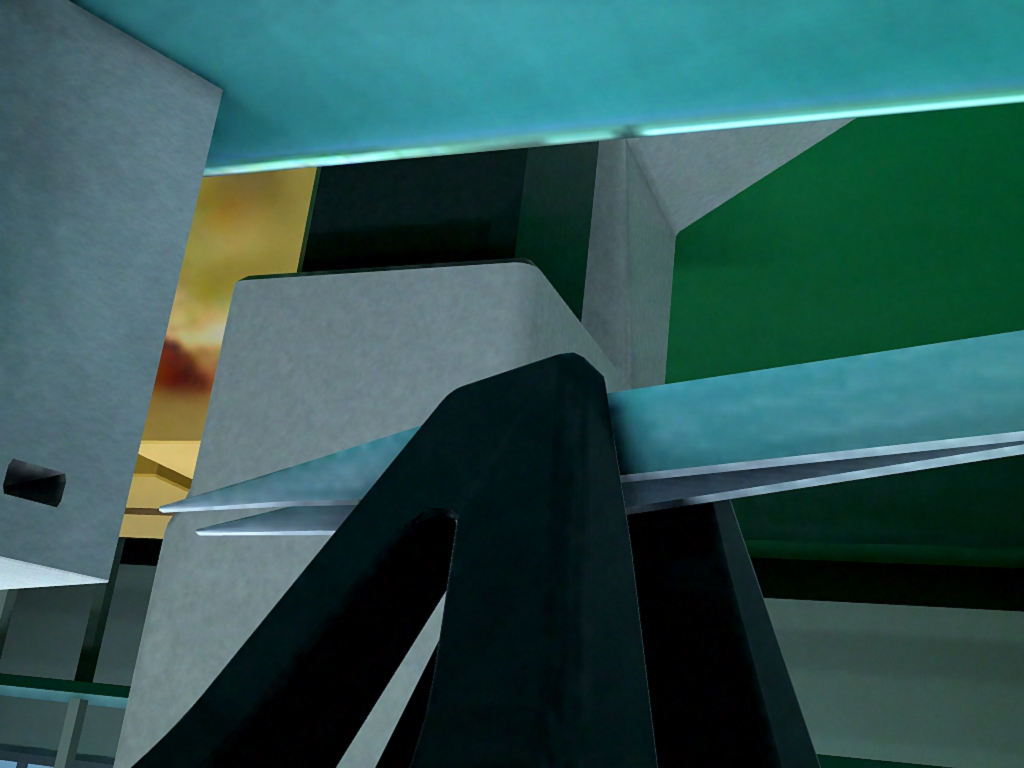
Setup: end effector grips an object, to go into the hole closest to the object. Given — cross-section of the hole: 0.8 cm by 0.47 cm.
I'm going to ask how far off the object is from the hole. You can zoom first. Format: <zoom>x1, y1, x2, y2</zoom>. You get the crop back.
<zoom>0, 318, 450, 768</zoom>
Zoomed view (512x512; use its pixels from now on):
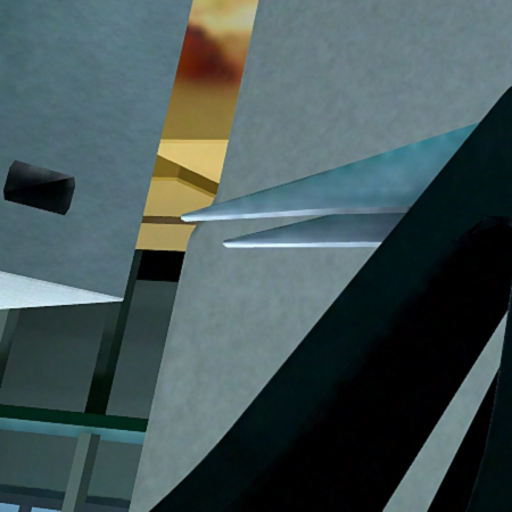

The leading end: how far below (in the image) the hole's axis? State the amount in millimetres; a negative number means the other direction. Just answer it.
7.4

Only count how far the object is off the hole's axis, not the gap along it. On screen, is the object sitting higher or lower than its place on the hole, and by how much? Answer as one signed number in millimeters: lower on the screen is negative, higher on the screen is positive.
-7.4 mm

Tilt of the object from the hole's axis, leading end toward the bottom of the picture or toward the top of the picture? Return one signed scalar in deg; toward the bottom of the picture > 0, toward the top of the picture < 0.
1

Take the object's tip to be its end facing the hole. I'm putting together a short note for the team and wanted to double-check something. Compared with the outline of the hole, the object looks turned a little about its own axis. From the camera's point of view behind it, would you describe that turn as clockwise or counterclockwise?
Clockwise

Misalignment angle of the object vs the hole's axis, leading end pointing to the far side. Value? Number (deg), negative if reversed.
0

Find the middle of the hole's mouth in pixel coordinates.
(40, 188)

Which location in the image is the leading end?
(205, 230)

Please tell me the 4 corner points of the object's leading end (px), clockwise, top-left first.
(182, 211), (231, 242), (228, 249), (179, 219)

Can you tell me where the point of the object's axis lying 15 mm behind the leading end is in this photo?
(292, 217)

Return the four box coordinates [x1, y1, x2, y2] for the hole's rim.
[1, 159, 77, 216]

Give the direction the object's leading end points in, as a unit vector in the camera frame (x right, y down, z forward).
[-0.72, 0.16, 0.67]

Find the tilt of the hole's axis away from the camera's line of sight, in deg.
25

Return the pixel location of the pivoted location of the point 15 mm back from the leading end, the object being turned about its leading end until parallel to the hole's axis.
(294, 219)

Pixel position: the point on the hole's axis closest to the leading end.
(194, 156)

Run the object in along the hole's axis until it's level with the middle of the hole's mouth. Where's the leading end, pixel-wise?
(49, 251)
